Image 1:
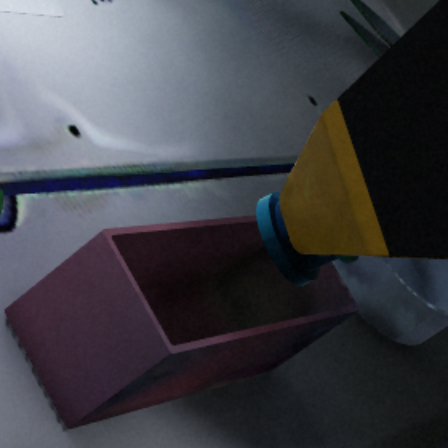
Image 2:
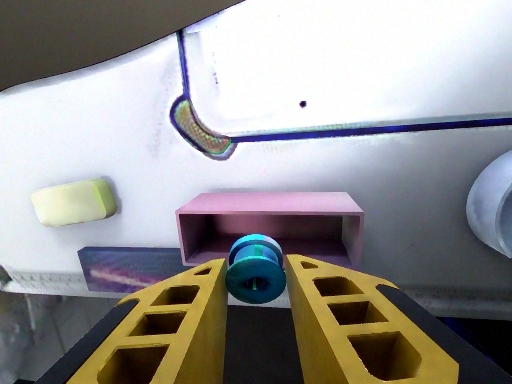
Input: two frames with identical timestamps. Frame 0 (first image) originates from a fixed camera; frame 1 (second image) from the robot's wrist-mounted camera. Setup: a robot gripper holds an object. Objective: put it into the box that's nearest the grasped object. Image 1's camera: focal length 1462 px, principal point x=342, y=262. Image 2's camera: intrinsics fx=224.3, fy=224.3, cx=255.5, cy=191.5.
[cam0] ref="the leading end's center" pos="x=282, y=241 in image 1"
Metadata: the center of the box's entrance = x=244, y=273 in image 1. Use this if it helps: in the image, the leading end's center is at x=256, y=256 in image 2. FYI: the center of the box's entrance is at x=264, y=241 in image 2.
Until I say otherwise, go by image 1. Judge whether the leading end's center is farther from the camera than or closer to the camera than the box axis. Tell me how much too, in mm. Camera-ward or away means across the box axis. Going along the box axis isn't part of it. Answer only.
1.9 mm closer
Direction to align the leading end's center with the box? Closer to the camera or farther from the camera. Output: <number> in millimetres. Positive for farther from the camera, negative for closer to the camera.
+1.9
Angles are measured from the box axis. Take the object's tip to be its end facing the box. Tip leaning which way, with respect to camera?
Toward the camera.
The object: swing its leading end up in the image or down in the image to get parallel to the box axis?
down
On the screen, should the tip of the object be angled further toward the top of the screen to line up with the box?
No
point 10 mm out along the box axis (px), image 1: x=272, y=252
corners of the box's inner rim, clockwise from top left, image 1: x=109, y=234, x=302, y=216, x=354, y=305, x=171, y=346
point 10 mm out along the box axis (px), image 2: x=262, y=251
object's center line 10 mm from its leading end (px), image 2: x=255, y=272
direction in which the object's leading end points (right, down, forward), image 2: [0.01, -0.40, 0.91]
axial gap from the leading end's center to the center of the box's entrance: 14.9 mm
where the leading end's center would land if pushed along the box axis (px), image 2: x=260, y=240
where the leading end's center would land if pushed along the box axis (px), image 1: x=239, y=273
